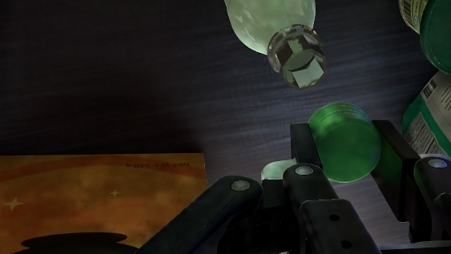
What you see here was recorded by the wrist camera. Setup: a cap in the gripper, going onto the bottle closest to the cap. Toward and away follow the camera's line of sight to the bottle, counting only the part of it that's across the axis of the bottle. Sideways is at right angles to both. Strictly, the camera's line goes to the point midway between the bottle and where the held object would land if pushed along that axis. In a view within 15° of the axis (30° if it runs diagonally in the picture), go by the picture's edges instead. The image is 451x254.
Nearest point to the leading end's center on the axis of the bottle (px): [326, 109]

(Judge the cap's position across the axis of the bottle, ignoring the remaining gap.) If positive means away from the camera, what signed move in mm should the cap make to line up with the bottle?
-12.4 mm

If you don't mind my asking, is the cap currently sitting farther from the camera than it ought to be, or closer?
farther
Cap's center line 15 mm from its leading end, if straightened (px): [350, 156]
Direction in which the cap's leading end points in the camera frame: [-0.06, -0.35, 0.93]

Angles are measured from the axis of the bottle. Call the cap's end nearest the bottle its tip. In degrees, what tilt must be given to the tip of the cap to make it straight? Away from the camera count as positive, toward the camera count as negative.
-15°

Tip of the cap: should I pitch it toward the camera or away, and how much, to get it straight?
Toward, 15°
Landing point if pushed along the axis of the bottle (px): [314, 91]
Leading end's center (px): [336, 131]
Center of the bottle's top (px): [304, 70]
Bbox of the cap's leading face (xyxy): [304, 101, 369, 161]

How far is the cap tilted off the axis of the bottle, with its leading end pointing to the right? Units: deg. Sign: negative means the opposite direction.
0
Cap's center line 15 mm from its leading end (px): [345, 148]
